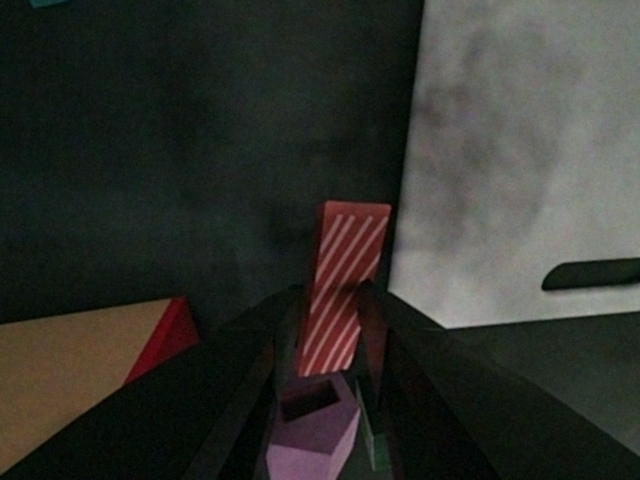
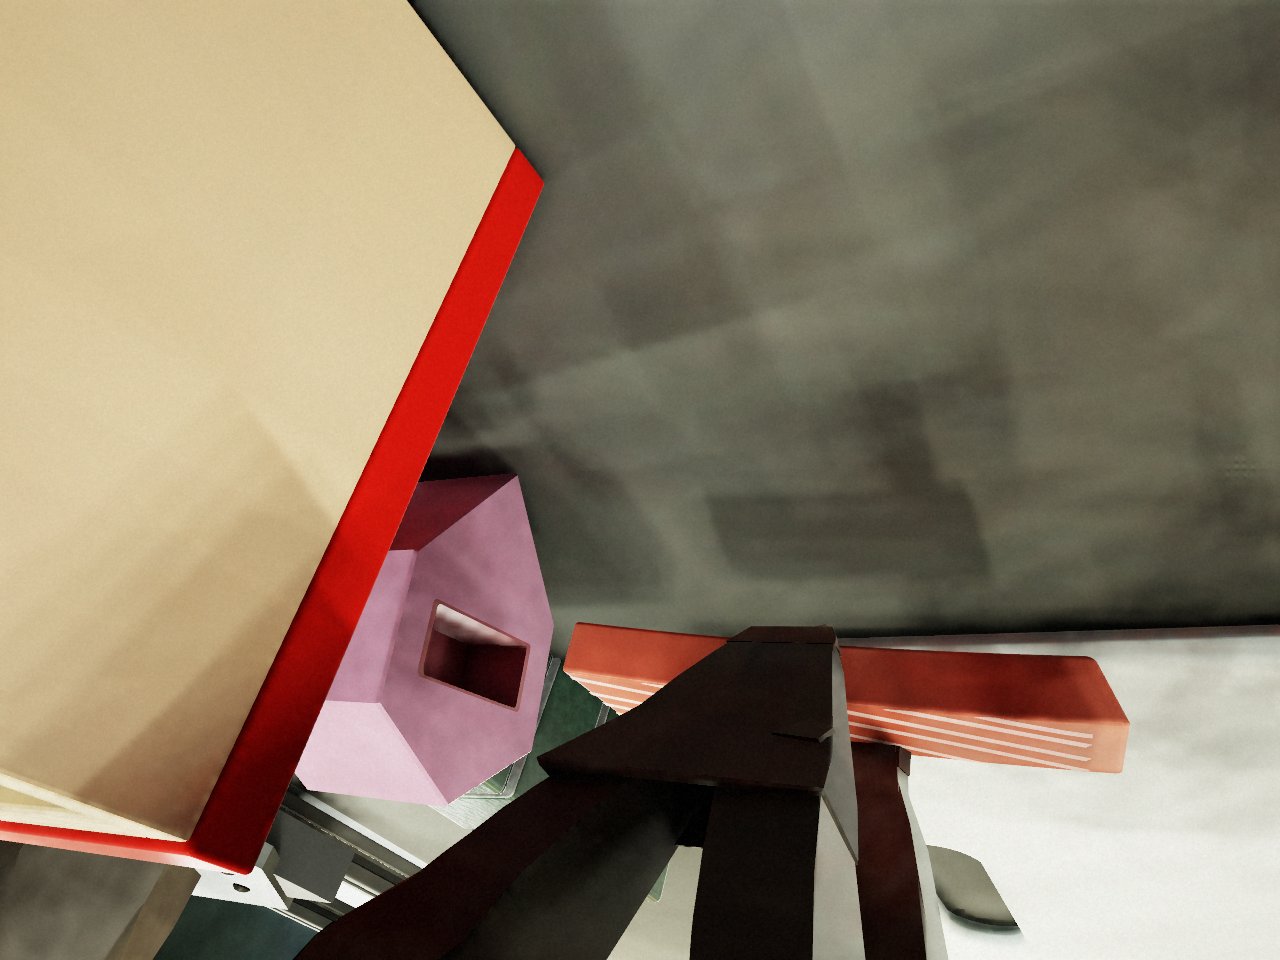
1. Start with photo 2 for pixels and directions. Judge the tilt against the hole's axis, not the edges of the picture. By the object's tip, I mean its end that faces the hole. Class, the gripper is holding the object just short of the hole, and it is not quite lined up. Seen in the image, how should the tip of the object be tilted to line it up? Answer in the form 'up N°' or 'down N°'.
down 3°
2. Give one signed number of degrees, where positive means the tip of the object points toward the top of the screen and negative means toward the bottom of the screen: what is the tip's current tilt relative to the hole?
3
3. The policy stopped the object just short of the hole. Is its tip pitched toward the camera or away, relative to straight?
Its tip is pitched toward the camera.
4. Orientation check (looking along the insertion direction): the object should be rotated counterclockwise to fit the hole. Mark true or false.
True
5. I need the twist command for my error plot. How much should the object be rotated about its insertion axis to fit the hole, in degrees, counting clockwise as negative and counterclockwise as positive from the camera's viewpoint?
6°
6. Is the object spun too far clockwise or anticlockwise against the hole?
clockwise
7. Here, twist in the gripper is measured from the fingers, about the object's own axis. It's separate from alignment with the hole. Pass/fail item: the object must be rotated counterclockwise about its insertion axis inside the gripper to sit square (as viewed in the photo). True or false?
False
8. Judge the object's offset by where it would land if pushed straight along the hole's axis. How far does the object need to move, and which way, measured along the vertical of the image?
1.5 mm toward the top
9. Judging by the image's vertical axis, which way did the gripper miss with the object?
Down
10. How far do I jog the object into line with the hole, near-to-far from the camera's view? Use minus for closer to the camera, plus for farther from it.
-4.4 mm
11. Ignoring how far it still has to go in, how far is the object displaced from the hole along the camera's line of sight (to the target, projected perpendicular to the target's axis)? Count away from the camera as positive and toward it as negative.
+4.4 mm
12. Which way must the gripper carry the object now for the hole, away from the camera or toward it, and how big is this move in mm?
Toward the camera, 4.4 mm.
